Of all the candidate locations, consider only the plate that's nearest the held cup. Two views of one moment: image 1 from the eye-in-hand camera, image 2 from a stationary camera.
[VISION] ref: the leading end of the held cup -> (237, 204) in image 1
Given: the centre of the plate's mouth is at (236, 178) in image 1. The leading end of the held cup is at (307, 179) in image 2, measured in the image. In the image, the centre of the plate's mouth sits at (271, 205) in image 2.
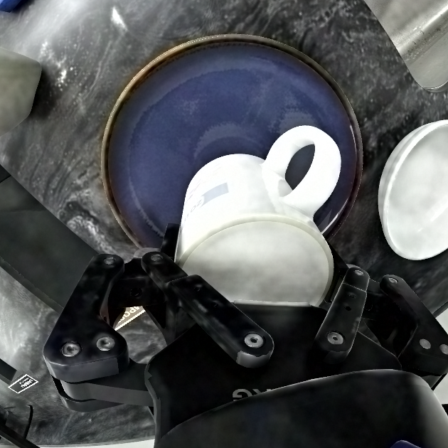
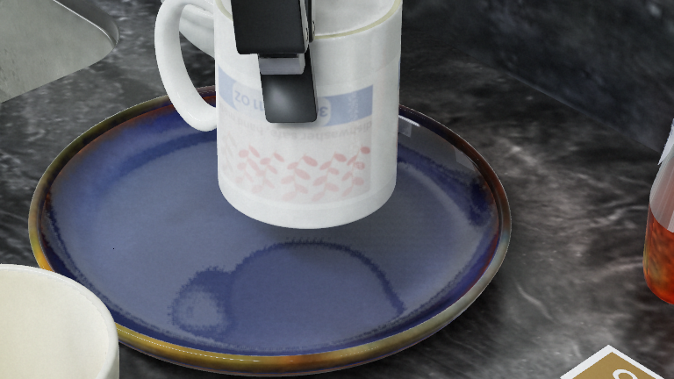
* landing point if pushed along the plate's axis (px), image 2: (306, 204)
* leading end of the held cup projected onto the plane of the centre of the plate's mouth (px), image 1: (236, 197)
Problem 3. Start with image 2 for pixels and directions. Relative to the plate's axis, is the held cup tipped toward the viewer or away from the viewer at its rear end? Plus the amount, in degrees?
1° away
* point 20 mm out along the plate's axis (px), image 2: (271, 169)
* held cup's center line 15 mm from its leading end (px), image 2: (307, 151)
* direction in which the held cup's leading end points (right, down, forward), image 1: [0.02, -0.46, 0.89]
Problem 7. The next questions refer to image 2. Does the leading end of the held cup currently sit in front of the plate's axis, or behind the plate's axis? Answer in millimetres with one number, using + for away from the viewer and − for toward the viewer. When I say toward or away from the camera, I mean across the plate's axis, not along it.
1
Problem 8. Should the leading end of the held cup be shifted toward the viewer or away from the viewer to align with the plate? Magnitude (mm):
1 mm toward
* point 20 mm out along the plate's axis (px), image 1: (238, 187)
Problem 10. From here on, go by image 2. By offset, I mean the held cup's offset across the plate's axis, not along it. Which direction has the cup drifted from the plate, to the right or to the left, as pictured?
It has drifted to the right.
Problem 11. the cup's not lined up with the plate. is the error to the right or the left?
to the right
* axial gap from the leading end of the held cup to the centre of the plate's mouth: 14 mm
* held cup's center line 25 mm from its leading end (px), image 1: (241, 220)
